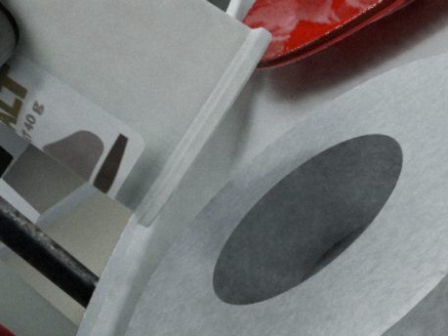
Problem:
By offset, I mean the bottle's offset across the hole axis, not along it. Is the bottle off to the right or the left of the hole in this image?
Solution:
The left

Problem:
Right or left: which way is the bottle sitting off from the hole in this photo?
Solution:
left

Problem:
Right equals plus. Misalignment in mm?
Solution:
-3.4 mm

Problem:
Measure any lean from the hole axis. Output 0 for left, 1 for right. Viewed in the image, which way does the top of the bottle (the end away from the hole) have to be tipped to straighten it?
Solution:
1

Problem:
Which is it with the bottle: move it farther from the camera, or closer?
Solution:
Move it closer to the camera, 10.3 mm.

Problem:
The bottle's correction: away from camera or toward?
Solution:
Toward the camera.

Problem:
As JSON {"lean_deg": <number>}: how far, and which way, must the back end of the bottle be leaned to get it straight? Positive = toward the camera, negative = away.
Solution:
{"lean_deg": 12}

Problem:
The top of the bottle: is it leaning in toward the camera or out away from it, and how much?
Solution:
Out away from the camera, 12 degrees

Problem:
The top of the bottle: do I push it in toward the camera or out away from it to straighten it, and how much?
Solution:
In toward the camera, 12 degrees
